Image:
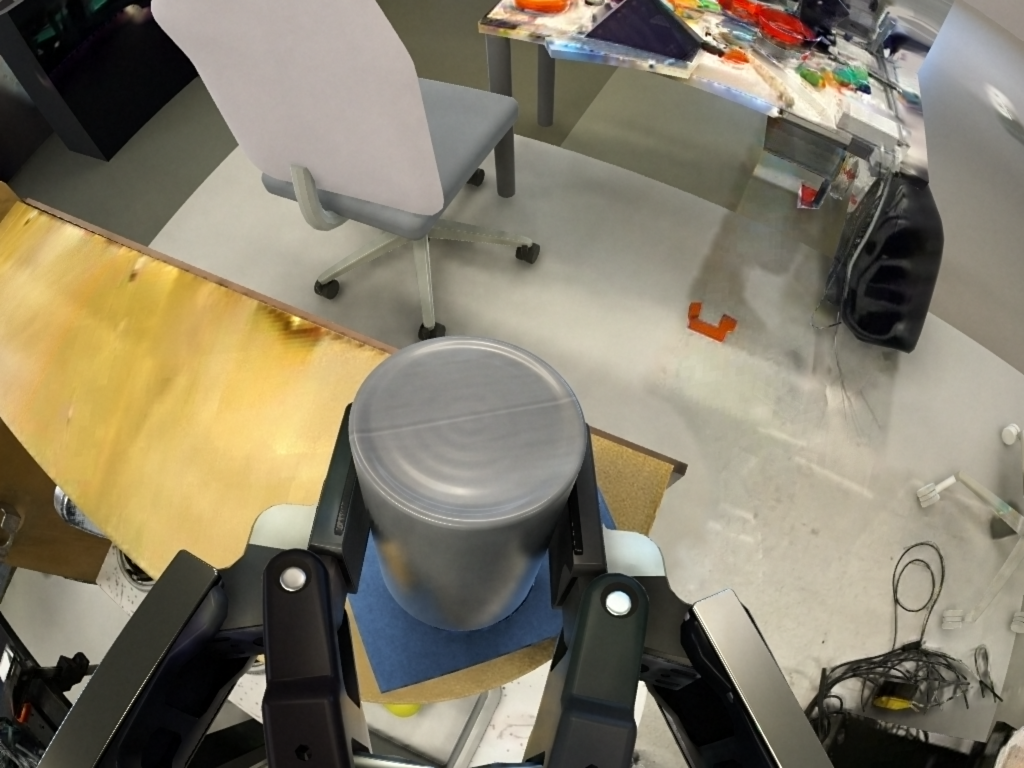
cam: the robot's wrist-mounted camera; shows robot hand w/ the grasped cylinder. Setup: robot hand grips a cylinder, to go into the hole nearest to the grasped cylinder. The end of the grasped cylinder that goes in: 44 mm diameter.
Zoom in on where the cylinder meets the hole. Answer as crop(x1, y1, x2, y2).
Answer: crop(250, 320, 630, 700)
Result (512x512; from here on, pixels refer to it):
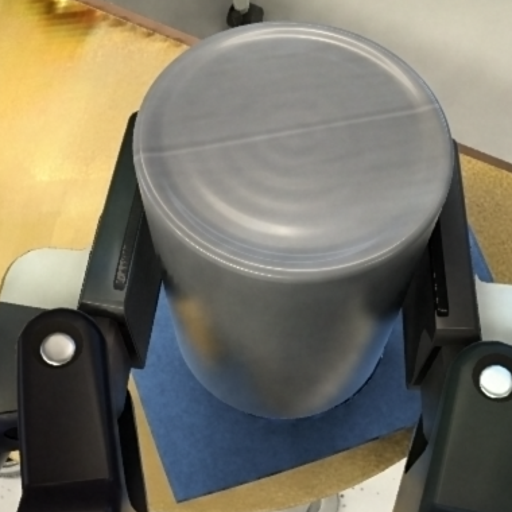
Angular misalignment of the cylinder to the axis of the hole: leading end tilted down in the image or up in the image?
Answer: down
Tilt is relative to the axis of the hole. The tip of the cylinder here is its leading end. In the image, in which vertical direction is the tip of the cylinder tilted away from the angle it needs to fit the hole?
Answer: Down
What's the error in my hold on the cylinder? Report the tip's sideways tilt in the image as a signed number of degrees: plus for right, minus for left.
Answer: -8.9°
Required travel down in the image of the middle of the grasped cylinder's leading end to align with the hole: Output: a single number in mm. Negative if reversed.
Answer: -0.1
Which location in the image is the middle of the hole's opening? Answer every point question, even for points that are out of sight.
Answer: [284, 321]
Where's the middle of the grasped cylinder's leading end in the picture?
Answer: [280, 318]
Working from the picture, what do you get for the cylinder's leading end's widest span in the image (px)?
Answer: 210 px
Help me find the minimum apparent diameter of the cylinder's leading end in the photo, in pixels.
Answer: 190 px
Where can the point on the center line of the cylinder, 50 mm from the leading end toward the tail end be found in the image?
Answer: [294, 184]
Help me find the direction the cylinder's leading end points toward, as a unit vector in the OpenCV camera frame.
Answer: [-0.13, 0.67, 0.73]
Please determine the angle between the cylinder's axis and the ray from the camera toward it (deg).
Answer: 23.0 degrees
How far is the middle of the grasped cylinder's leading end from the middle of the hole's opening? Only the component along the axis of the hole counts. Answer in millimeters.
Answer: Hard to tell from nearly end-on: roughly 3 to 20 mm. A side view would settle it.
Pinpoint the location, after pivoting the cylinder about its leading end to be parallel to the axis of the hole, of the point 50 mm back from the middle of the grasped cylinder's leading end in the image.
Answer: [232, 289]
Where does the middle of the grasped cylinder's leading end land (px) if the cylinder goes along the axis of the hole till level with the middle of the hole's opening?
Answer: [285, 321]
